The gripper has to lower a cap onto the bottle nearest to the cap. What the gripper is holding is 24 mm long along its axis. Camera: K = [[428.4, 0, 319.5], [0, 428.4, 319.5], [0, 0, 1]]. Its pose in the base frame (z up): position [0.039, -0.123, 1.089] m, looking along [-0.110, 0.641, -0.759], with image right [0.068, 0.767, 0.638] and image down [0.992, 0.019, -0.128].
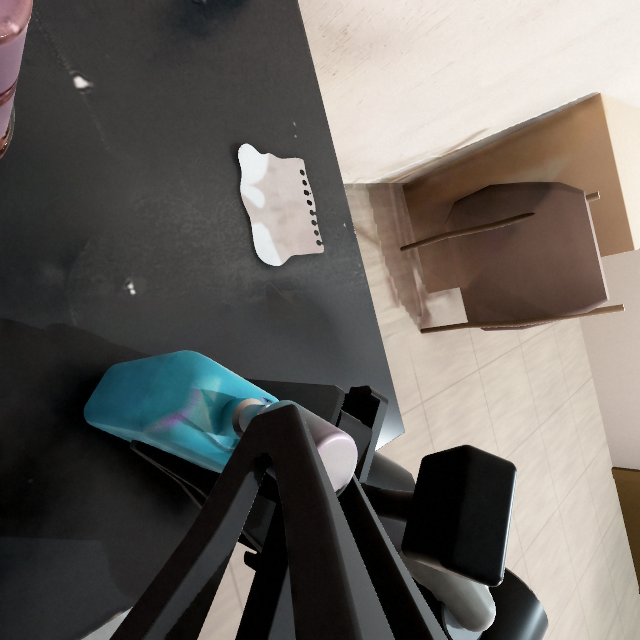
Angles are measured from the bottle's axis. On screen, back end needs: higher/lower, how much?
Higher, 19°
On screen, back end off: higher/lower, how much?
Lower, 19°
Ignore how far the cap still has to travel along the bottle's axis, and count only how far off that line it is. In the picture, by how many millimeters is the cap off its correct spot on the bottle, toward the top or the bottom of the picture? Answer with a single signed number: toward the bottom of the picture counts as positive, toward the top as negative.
+3.4 mm
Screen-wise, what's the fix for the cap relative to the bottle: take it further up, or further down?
Take it further up on the screen.
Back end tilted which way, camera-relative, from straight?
Away from the camera.
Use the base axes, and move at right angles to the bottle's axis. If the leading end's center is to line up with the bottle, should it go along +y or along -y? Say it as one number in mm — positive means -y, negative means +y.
-1.3
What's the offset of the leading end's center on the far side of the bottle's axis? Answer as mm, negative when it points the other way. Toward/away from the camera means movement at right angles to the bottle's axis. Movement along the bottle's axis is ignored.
-0.5
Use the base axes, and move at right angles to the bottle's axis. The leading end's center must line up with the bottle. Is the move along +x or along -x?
-x
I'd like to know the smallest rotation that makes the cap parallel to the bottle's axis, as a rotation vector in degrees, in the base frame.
[2, -20, 0]
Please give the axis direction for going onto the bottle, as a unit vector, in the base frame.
[0.00, 0.00, -1.00]
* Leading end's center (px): x=277, y=433
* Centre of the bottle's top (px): x=268, y=420
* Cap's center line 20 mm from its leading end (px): x=320, y=463
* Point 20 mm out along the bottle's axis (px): x=307, y=424
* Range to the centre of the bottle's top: 14.1 cm
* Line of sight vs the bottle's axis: 33°
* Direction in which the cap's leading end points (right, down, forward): [-0.65, -0.22, 0.73]
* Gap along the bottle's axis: 6.6 mm
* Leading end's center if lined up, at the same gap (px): x=280, y=421
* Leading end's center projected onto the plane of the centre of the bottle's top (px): x=266, y=431
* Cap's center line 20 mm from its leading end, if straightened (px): x=319, y=438
